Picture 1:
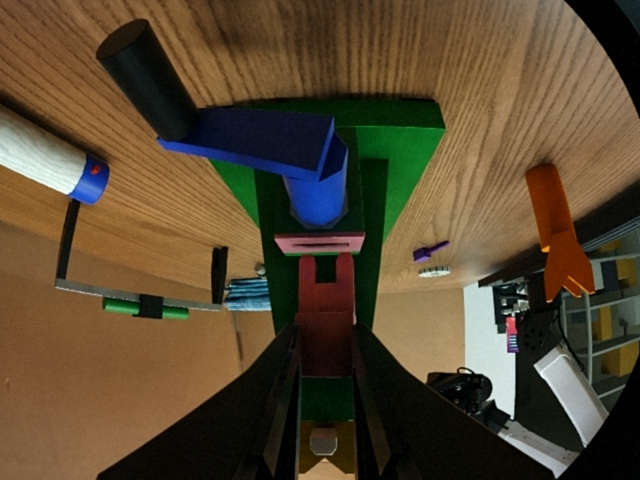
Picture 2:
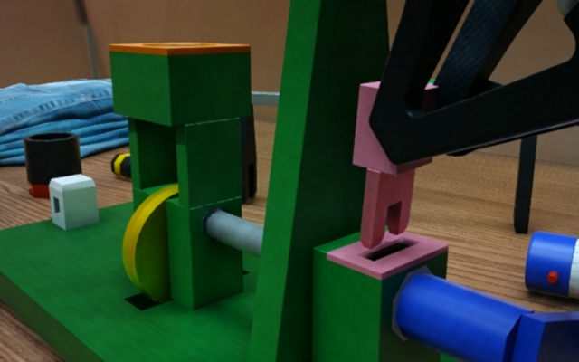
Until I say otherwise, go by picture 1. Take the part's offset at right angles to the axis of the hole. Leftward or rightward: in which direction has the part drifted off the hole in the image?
Rightward

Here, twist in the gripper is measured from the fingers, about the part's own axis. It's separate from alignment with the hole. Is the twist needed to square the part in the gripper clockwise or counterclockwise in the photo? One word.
clockwise

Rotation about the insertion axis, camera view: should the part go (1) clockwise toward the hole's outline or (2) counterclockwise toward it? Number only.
1

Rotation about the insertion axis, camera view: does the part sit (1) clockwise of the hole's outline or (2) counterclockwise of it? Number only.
2

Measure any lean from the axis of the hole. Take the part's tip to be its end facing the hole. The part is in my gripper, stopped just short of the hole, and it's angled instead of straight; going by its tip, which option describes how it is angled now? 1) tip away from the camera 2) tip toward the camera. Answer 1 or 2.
1
